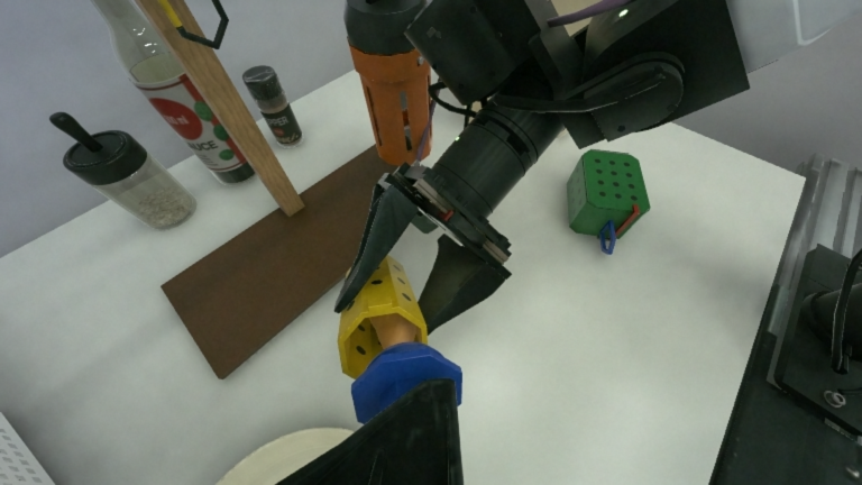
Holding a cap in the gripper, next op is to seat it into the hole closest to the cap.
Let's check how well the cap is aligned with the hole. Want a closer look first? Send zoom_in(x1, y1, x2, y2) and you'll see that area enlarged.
zoom_in(300, 240, 520, 460)
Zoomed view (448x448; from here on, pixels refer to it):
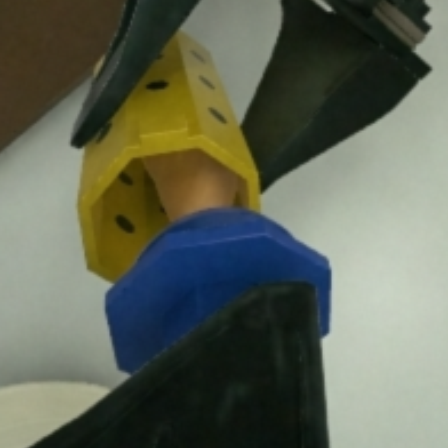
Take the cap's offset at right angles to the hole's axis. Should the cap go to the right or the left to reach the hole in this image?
The left
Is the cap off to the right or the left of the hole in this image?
The right
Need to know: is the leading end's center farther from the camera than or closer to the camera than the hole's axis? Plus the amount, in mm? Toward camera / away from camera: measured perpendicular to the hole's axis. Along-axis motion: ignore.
0 mm
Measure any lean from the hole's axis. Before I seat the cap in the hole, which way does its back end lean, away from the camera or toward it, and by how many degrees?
Away from the camera, by 10 degrees.
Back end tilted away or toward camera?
away
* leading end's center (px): [217, 263]
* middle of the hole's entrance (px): [173, 222]
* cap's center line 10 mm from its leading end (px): [221, 301]
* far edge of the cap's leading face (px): [226, 315]
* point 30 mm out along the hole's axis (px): [184, 305]
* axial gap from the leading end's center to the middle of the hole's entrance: 20 mm
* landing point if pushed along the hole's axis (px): [206, 213]
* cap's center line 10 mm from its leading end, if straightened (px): [223, 294]
